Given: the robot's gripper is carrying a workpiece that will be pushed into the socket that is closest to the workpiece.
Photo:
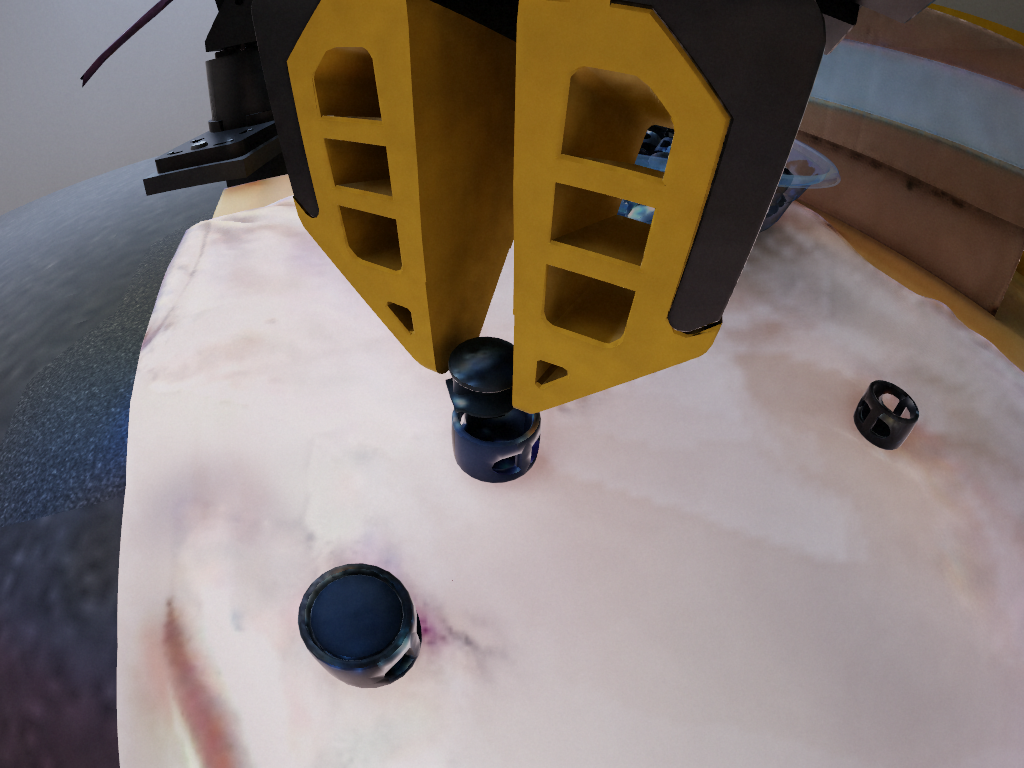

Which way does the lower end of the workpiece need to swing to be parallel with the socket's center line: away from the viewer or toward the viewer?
toward

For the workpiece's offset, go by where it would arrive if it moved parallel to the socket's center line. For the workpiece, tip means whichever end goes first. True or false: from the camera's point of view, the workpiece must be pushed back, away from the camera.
False

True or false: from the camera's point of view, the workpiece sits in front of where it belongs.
False
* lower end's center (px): (485, 391)
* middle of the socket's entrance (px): (496, 414)
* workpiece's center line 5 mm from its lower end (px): (486, 370)
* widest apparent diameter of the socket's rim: 74 px
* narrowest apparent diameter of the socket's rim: 51 px
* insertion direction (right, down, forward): [-0.04, 0.76, 0.64]
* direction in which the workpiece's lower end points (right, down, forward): [-0.07, 0.72, 0.69]
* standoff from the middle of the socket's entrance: 3.2 mm
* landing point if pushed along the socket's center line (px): (485, 404)
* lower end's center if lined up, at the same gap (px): (496, 401)
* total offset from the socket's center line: 3.3 mm
